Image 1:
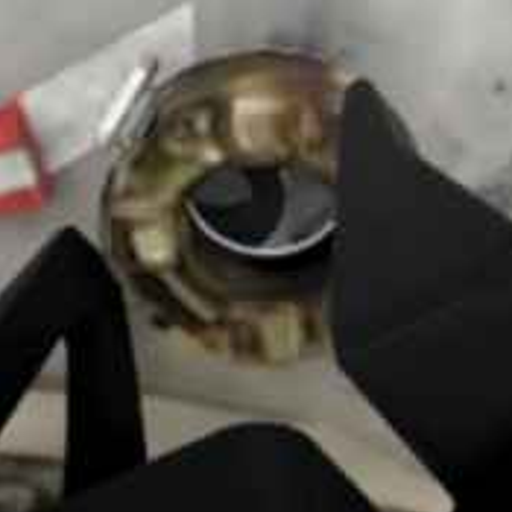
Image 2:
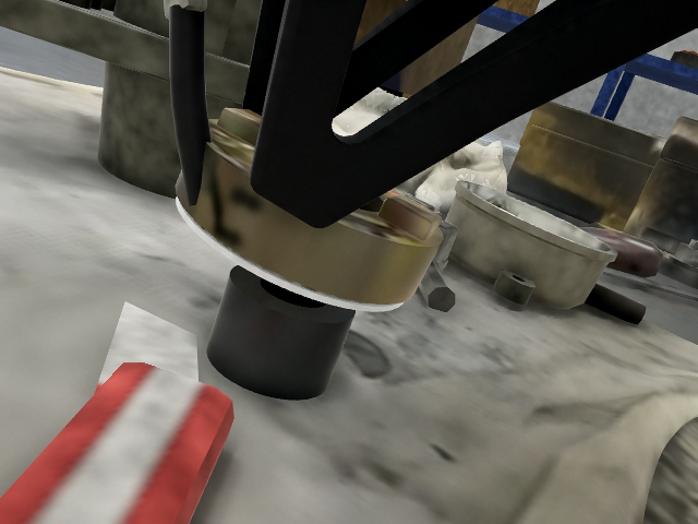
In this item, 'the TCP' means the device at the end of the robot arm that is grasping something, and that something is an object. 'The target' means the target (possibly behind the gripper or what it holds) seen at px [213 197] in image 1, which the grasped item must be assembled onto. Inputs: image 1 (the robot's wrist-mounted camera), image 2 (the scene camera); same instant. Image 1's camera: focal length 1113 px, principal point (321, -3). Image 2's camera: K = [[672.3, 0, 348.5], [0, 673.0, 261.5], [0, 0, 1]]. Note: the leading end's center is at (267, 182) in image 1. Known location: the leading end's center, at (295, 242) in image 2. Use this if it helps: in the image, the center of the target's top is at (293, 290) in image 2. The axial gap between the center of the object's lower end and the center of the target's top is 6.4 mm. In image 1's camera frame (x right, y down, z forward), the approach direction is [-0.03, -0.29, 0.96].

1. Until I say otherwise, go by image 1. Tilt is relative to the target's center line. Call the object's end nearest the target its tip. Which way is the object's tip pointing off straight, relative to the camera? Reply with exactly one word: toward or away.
toward
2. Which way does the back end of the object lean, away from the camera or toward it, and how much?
Away from the camera, 6.4 degrees.
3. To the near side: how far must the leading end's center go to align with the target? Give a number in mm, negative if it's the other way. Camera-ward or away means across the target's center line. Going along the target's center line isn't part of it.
-6.9
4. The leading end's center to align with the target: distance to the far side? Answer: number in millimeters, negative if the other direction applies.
6.9
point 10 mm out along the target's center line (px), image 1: (209, 223)
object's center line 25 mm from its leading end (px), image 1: (263, 271)
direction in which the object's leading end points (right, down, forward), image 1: [-0.02, -0.39, 0.92]
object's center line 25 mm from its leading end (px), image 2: (346, 134)
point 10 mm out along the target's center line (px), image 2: (309, 244)
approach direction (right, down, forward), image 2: [-0.33, 0.90, 0.28]
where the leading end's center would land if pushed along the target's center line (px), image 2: (286, 269)
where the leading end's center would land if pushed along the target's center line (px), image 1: (267, 167)
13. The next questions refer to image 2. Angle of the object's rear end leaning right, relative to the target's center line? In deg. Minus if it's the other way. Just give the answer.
6.1
